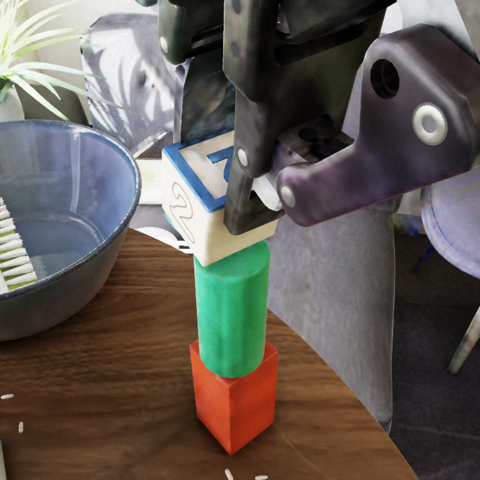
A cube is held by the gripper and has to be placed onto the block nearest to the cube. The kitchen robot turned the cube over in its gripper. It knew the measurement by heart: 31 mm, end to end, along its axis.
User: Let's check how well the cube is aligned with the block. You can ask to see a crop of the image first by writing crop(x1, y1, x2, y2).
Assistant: crop(110, 80, 350, 320)
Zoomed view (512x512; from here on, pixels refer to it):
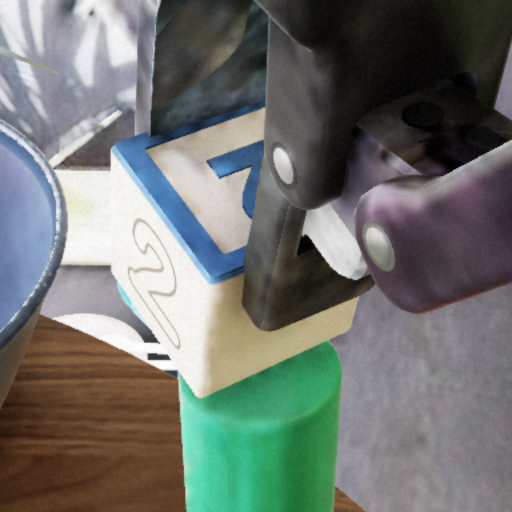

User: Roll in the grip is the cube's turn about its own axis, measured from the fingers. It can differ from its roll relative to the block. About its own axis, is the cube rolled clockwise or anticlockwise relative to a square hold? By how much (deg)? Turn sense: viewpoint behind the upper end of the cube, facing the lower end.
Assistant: 1.0° anticlockwise

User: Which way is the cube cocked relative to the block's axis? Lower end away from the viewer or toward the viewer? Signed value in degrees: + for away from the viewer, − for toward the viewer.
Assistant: 12.4

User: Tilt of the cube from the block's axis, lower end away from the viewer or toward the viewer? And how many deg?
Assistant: 12.4° away

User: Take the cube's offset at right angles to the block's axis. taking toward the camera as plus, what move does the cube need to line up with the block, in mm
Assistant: +7 mm

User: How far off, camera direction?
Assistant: 7 mm too far from the camera.

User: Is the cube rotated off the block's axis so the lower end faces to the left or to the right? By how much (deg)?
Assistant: 6.2° left

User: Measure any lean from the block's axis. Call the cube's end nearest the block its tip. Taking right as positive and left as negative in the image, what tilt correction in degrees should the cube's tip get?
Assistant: 6.2°

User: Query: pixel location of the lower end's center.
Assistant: [230, 301]

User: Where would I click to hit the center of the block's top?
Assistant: [260, 365]

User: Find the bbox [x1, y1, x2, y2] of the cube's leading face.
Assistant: [109, 212, 352, 402]

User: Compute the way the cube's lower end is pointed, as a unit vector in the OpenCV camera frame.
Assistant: [-0.11, 0.59, 0.80]

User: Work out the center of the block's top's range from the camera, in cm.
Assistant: 20.0 cm

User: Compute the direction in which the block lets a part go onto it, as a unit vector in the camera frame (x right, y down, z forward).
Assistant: [0.00, 0.75, 0.67]

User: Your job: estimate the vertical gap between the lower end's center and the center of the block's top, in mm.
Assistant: 9

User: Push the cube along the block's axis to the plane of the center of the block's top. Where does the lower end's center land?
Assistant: [231, 339]

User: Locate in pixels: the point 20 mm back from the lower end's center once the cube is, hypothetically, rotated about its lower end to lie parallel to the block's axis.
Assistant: [226, 206]

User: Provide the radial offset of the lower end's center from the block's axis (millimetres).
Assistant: 8
